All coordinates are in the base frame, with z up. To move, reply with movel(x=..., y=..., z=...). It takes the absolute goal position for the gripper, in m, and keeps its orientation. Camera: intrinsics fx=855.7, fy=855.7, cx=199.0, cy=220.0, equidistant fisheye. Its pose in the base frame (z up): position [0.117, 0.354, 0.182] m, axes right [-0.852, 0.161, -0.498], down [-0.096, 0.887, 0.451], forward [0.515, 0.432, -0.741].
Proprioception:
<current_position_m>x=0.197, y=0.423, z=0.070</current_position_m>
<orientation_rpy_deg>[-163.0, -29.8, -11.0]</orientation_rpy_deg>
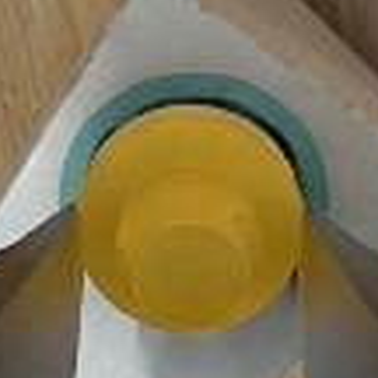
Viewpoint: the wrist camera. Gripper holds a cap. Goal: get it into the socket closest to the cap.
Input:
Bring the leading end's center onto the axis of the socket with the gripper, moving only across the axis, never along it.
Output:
movel(x=0.196, y=0.423, z=0.070)
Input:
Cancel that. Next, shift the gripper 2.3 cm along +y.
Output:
movel(x=0.197, y=0.446, z=0.070)
